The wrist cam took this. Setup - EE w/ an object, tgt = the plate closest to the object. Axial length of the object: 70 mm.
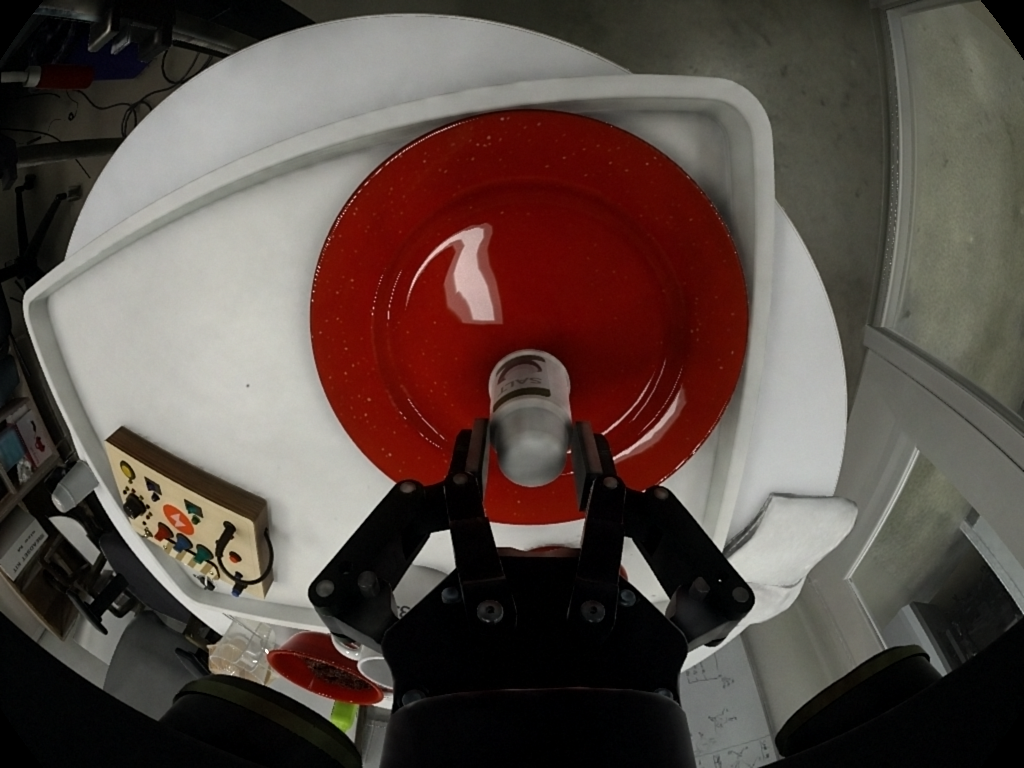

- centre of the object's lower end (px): (529, 386)
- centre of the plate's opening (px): (528, 344)
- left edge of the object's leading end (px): (488, 387)
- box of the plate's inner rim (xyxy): [352, 159, 702, 483]
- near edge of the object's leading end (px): (528, 348)
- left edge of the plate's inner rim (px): (355, 350)
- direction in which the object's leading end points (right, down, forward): [0.02, -0.46, 0.89]
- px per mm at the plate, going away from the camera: 1.7
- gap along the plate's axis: 9.8 mm
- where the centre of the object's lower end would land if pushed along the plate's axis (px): (529, 378)

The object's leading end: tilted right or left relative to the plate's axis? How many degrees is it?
1 degree left

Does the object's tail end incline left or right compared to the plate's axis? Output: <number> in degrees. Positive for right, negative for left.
1

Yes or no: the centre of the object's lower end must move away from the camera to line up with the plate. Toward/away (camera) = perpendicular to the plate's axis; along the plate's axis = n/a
no

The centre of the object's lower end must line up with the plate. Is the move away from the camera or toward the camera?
toward

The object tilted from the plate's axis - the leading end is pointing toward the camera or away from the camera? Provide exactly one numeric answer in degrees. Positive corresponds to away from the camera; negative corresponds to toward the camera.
0

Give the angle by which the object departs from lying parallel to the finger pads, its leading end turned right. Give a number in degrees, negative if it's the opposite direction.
0
